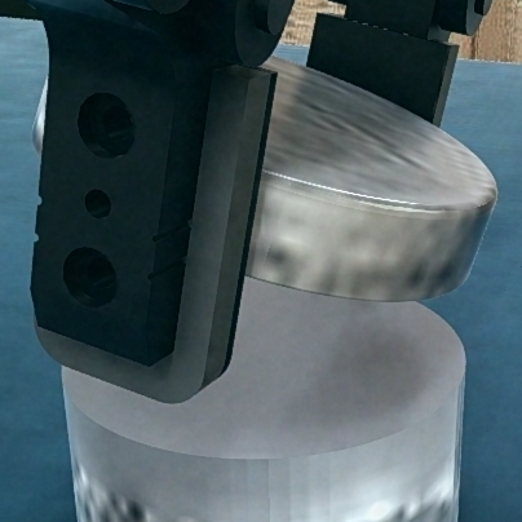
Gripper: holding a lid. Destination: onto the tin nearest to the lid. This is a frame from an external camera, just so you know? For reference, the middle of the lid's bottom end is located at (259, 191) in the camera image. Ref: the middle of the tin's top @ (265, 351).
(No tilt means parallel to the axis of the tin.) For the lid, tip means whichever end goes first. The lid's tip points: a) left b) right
a
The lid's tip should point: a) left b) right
b
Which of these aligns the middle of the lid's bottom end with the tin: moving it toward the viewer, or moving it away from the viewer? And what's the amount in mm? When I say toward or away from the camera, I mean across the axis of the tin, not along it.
0.3 mm away
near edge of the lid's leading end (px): (261, 282)
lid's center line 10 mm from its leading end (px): (281, 123)
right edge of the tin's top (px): (464, 345)
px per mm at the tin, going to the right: 6.9
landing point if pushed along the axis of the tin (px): (263, 352)
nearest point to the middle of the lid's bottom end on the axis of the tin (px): (261, 190)
